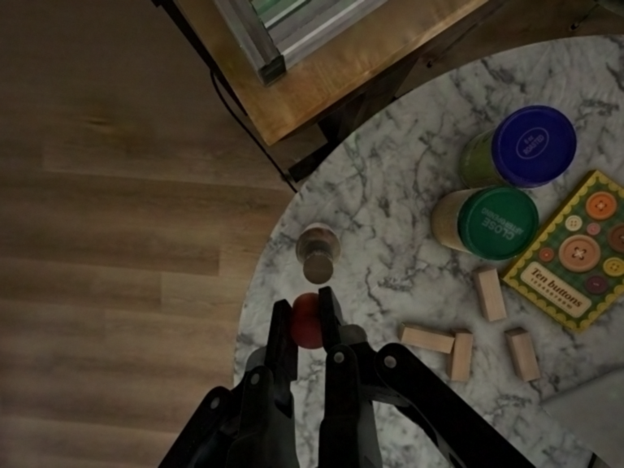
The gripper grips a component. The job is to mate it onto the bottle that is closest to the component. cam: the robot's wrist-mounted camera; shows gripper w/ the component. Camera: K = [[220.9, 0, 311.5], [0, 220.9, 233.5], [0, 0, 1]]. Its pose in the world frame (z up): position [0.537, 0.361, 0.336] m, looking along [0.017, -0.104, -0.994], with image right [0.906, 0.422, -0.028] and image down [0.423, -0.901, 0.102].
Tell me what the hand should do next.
Swing the component's rear end 16 deg towards the camera, pivoting on its leading end. Move the component 3 mm right and 21 mm towards the camera. Then slide it straight on.
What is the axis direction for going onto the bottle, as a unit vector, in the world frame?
[0.00, 0.00, -1.00]
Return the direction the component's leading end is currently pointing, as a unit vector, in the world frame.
[-0.08, 0.26, -0.96]
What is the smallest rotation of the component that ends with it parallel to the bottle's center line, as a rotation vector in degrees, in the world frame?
[-15, -5, 0]
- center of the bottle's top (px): (318, 269)
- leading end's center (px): (311, 309)
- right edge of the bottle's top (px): (333, 270)
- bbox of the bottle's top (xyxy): [303, 254, 333, 284]
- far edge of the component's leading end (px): (311, 324)
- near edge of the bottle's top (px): (318, 254)
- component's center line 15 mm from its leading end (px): (310, 327)
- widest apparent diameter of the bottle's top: 30 px
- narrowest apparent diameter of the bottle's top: 29 px
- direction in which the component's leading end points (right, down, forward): [0.06, -0.36, 0.93]
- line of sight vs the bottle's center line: 15 deg
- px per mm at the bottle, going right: 1.4
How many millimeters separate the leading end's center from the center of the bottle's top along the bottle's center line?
Unclear at this size: roughly 6 to 23 mm. A closer look would help.
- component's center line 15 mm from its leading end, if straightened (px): (311, 320)
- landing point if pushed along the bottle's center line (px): (312, 298)
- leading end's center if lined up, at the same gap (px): (318, 277)
